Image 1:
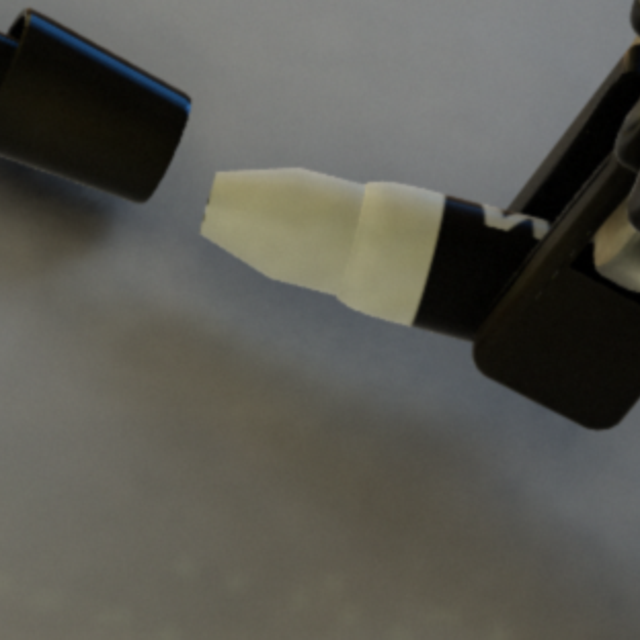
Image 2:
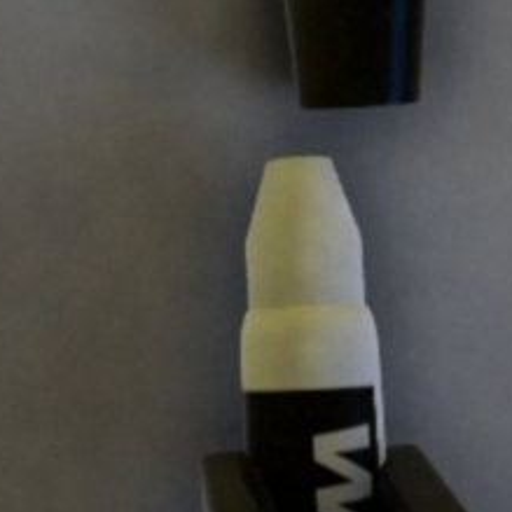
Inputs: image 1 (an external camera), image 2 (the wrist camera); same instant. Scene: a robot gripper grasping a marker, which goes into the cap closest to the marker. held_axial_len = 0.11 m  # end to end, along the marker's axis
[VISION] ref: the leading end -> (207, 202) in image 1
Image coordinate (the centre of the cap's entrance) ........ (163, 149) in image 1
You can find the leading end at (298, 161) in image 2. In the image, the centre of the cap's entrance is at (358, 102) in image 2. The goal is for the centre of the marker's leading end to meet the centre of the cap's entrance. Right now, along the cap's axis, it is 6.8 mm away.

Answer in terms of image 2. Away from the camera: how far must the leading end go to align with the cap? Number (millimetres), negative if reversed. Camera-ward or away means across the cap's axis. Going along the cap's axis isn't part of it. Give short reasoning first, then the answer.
Image 2: leading end at (298, 161), cap at (358, 102)
Image 1: leading end at (207, 202), cap at (163, 149)
Let g be the gap along the axis, d the offset away from image 2's camera, and s the offset to the right in image 2
s ≈ -7.8 mm
In image 2 it looks 6.9 mm out along the axis: 1.0 g - 0.03 d = 6.9
In image 1 it looks 3.8 mm across the axis (down is positive): 0.71 d - 0.7 s = 3.8
Solving: g = 6.8 mm, d = -2.3 mm
=> 2.3
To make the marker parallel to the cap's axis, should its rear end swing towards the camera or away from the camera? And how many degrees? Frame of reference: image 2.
Away, 12°
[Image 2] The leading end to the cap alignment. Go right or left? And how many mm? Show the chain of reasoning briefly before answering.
Leading end at (298, 161), cap at (358, 102)
Gap along the axis ≈ 6.8 mm
Pushed straight in, it lands at (296, 107)
Its miss has a component of 62.7 px left
Scale that way ≈ 8.05 px/mm
Offset = 62.7 / 8.05 = 7.8 mm
=> Right, 7.8 mm
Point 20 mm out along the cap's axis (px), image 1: (305, 213)
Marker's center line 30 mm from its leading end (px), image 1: (437, 263)
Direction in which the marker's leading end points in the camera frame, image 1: [-0.97, -0.26, -0.03]
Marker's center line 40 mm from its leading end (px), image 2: (315, 478)
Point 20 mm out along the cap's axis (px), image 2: (363, 259)
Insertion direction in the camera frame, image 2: [-0.06, -0.98, -0.16]
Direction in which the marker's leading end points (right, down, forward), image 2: [-0.05, -1.00, 0.05]
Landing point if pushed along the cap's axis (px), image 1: (159, 180)
